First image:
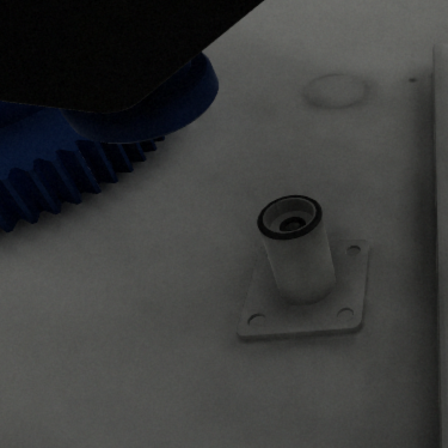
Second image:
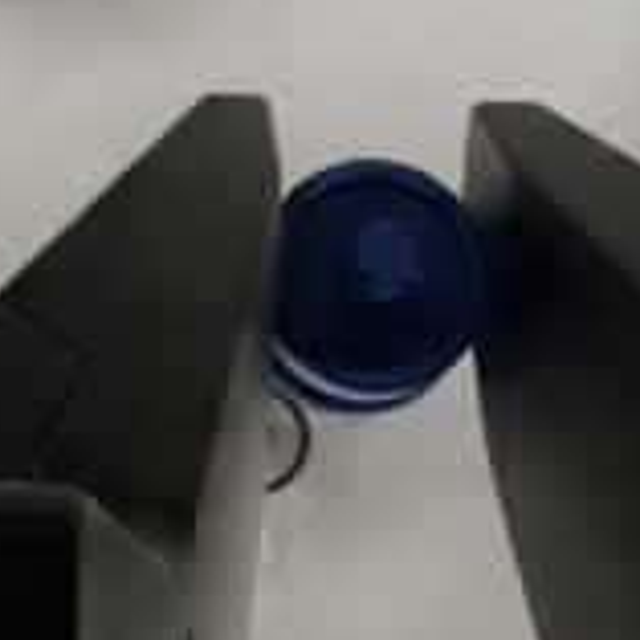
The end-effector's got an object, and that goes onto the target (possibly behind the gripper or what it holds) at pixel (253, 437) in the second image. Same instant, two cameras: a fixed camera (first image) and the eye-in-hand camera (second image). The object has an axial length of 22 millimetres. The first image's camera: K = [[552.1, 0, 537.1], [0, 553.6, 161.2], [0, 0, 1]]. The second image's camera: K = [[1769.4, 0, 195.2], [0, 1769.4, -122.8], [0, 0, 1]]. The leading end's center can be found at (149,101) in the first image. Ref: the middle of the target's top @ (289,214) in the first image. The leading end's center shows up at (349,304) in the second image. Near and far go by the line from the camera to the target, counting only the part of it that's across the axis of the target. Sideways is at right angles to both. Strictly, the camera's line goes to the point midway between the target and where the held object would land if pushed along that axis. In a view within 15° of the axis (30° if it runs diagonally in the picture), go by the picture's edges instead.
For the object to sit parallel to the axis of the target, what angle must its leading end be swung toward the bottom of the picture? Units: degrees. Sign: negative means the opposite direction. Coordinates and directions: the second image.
-6
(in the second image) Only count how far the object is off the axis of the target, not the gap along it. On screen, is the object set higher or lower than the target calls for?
higher
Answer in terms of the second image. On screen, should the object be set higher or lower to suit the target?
lower
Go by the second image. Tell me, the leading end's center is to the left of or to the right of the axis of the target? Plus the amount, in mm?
5 mm right
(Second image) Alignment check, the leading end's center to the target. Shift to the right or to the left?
left
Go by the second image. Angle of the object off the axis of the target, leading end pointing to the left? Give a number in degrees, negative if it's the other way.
-1
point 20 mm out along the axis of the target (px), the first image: (257,93)
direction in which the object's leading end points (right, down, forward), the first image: [-0.04, 0.71, 0.71]
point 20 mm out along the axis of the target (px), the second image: (272,456)
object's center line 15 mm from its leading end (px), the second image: (376,273)
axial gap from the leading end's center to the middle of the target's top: 20 mm
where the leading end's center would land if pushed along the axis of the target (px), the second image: (319,307)
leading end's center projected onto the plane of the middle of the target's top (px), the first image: (202,228)
